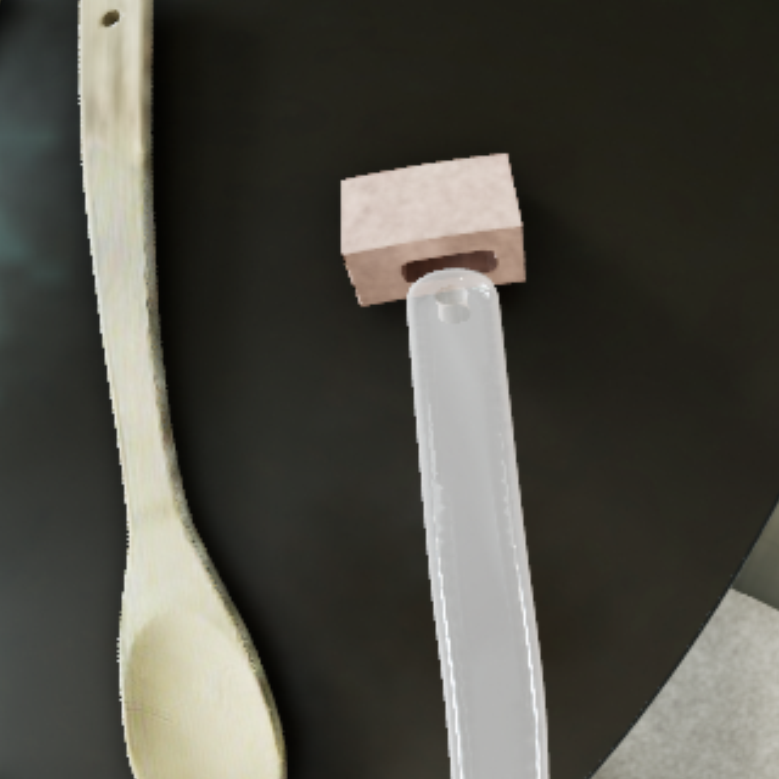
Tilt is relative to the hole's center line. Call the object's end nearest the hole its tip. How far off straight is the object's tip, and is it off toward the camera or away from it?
9°, away from the camera
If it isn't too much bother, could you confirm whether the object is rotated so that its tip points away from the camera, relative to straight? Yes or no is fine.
Yes
